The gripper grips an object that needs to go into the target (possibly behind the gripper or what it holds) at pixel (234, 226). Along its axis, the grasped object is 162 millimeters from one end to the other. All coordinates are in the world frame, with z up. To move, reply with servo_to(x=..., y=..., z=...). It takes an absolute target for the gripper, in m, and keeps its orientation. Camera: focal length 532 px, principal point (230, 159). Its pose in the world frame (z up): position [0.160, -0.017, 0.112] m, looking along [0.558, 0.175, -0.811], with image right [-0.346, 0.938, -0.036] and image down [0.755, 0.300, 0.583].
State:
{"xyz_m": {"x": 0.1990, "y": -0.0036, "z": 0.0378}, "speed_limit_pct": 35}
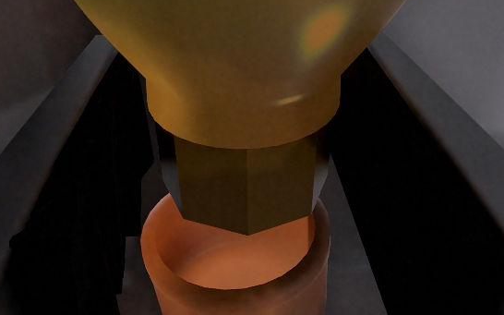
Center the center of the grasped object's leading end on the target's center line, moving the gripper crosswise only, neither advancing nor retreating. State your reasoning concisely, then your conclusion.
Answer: Now at {"x": 0.1990, "y": -0.0036, "z": 0.0378}
Move by {"x": 0.0011, "y": -0.0022, "z": 0.0017}
x: 0.1990 + 0.0011 = 0.2001
y: -0.0036 - 0.0022 = -0.0058
z: 0.0378 + 0.0017 = 0.0395
Answer: servo_to(x=0.2001, y=-0.0058, z=0.0395)

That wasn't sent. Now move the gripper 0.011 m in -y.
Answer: servo_to(x=0.1990, y=-0.0146, z=0.0378)

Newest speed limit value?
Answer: 35%
